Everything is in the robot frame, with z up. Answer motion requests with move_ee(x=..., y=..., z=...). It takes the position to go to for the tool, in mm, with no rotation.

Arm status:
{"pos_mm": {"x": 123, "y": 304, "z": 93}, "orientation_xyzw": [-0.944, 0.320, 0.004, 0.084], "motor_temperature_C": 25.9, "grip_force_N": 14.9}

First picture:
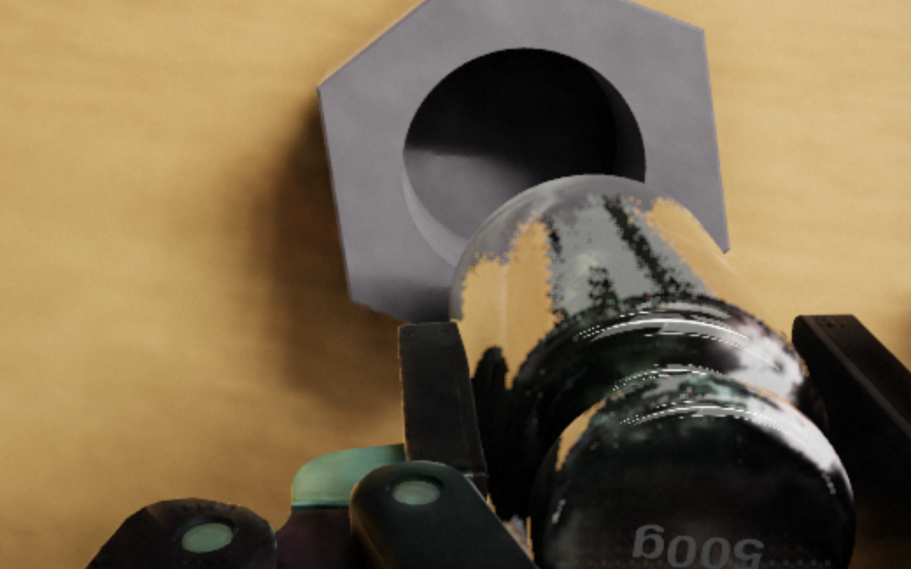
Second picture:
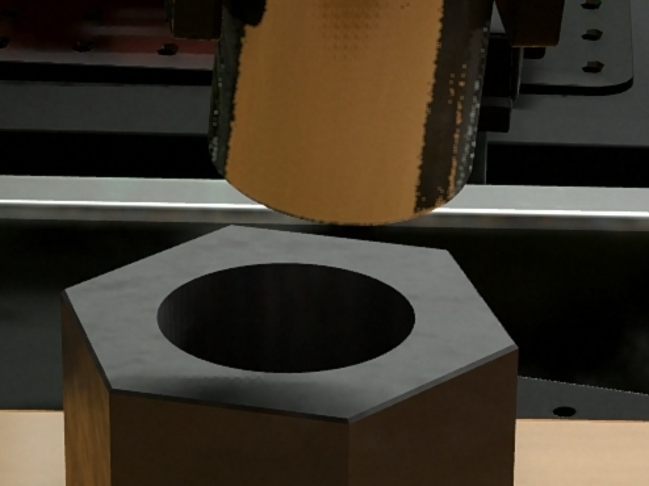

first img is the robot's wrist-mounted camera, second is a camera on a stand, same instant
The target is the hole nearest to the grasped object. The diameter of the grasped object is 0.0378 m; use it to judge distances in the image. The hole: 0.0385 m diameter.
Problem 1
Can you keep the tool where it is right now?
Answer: move_ee(x=123, y=304, z=93)
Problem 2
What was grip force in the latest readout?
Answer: 14.9 N
